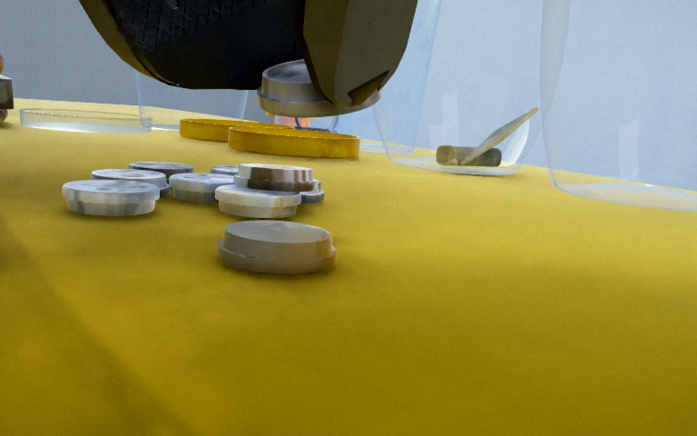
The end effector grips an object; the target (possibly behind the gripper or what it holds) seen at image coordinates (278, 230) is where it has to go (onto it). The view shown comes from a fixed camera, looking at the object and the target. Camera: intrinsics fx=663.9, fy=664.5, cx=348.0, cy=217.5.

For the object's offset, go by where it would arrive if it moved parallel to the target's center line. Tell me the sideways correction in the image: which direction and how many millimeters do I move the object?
Left, 7.1 mm
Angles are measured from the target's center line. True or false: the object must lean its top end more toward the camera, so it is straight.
False
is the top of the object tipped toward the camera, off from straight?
yes
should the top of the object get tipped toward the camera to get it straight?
no
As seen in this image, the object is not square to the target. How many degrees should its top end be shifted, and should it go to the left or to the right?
9 degrees, to the right
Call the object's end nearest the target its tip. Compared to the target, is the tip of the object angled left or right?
Right.
